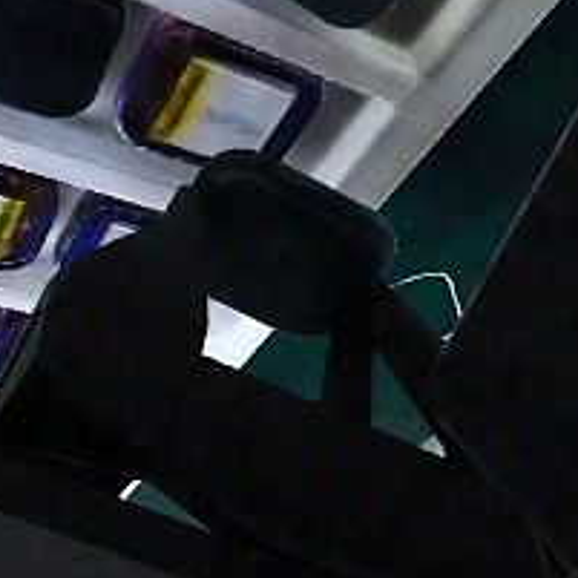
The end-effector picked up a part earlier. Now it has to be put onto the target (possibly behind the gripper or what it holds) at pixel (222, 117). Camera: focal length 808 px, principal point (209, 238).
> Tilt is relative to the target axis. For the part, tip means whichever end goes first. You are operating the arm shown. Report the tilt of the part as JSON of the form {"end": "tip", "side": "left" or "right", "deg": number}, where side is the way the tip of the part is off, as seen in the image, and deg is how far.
{"end": "tip", "side": "right", "deg": 10}
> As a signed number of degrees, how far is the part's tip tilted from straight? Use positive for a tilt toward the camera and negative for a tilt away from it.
-16°
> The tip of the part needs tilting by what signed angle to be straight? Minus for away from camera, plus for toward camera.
+16°
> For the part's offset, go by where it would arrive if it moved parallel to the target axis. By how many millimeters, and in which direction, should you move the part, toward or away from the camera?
7.8 mm toward the camera
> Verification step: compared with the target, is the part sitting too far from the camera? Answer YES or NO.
YES
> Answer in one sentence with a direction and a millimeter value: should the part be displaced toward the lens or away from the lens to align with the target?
It should be displaced 7.8 mm toward the lens.
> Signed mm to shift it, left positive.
6.4 mm
